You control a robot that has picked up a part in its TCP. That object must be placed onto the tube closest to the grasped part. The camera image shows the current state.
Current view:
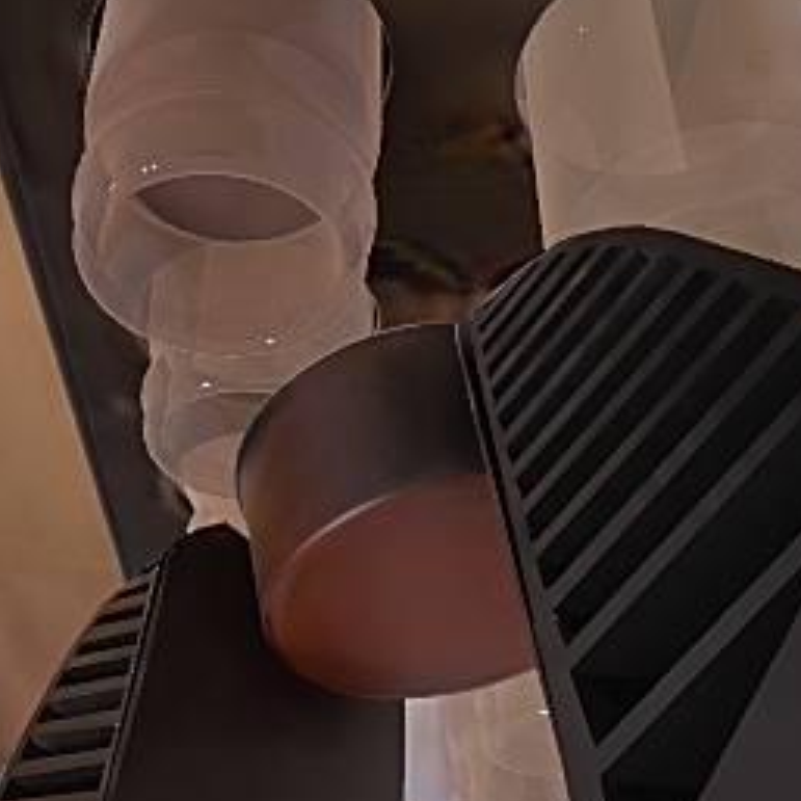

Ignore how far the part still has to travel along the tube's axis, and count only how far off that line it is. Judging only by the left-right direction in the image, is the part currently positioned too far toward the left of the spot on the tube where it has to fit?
No
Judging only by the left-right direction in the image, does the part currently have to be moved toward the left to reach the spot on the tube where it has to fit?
Yes
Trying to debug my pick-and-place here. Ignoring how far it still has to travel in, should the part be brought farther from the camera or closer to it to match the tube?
Closer
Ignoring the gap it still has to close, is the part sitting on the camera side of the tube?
No
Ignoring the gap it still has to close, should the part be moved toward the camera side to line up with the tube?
Yes
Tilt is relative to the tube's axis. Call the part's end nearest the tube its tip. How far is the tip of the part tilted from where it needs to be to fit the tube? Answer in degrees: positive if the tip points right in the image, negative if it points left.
-10.4°
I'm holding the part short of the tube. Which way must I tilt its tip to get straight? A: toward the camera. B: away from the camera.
A
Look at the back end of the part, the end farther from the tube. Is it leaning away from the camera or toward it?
Toward it
